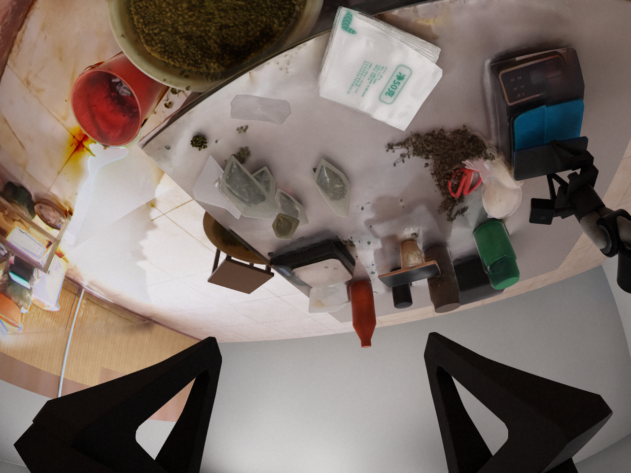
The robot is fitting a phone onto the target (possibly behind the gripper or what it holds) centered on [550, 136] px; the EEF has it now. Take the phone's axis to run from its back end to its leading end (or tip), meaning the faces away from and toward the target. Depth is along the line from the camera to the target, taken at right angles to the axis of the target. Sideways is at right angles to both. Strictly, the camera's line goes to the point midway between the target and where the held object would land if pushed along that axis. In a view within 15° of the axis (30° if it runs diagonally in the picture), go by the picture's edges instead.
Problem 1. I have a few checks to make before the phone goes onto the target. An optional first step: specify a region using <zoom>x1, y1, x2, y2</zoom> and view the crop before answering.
<zoom>460, 60, 600, 200</zoom>
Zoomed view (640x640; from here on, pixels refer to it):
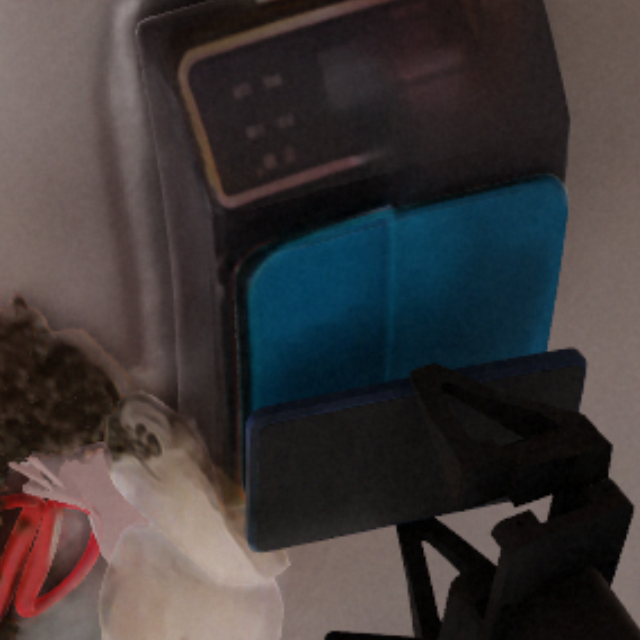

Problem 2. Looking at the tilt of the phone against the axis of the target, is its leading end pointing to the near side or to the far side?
Far side

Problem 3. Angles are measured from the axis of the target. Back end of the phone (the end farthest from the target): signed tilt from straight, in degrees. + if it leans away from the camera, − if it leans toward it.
-7°

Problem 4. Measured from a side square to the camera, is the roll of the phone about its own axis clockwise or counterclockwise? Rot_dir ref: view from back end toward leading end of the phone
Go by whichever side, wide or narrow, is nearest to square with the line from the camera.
Clockwise

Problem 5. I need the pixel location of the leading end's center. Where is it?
[415, 443]

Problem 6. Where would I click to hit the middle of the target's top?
[412, 349]

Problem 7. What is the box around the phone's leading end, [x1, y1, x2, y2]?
[243, 343, 580, 542]

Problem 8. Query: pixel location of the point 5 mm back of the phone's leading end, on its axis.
[420, 451]

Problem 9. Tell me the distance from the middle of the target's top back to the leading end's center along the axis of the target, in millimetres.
29.2 mm

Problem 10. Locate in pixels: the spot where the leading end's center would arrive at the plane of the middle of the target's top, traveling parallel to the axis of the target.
[380, 397]
